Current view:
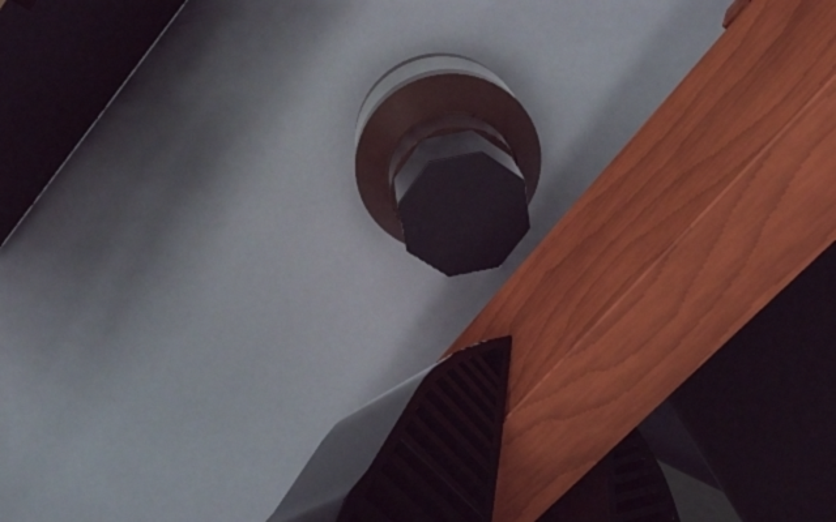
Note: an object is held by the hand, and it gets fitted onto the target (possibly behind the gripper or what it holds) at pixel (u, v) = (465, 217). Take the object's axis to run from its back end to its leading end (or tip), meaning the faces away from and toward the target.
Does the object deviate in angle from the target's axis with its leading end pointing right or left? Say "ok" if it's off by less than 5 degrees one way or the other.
ok
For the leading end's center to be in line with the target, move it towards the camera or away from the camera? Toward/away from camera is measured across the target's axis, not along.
towards
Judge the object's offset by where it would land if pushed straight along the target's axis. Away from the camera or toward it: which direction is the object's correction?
Toward the camera.
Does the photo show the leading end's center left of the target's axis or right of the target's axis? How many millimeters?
left, 3.7 mm
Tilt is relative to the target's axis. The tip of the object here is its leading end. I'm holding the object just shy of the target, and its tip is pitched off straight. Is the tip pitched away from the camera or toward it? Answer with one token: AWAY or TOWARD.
TOWARD
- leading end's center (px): [476, 310]
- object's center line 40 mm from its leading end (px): [525, 462]
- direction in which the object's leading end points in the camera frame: [-0.14, -0.55, 0.82]
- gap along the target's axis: 32.8 mm
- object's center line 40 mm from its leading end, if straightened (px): [512, 433]
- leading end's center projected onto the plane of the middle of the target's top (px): [457, 245]
